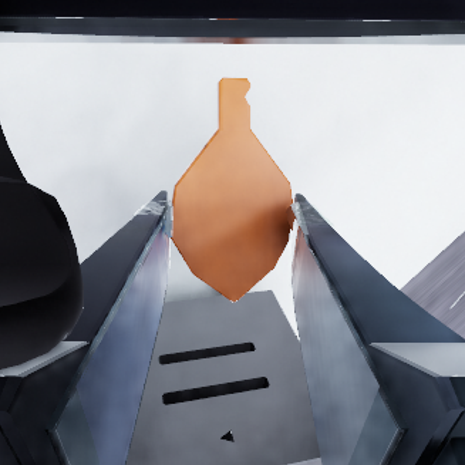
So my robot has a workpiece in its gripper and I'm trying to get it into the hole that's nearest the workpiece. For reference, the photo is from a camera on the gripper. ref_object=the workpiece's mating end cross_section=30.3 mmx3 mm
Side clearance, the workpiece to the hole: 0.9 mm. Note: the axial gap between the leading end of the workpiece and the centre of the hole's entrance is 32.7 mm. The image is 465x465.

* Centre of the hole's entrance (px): [216, 390]
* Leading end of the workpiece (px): [233, 300]
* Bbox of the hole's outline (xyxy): [161, 376, 270, 405]
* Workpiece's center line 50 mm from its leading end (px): [233, 110]
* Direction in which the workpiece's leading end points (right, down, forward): [-0.01, 0.98, 0.19]
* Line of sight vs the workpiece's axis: 69 degrees
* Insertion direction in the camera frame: [-0.03, 0.92, 0.40]
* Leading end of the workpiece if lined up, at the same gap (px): [216, 297]
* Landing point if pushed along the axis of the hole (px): [232, 394]
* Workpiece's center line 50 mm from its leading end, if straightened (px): [235, 113]

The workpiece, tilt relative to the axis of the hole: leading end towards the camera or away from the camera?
Towards

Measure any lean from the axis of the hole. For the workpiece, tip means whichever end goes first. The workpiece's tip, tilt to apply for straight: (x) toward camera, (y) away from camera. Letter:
y

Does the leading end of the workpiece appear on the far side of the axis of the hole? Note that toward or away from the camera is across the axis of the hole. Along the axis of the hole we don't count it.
No

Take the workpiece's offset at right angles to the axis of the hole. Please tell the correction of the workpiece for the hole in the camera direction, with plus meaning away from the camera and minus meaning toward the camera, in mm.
+2 mm

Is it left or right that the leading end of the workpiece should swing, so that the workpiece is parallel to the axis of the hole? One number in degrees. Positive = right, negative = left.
0

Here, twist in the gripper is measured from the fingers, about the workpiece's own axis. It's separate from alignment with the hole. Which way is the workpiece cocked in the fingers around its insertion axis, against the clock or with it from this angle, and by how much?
Against the clock, 12°
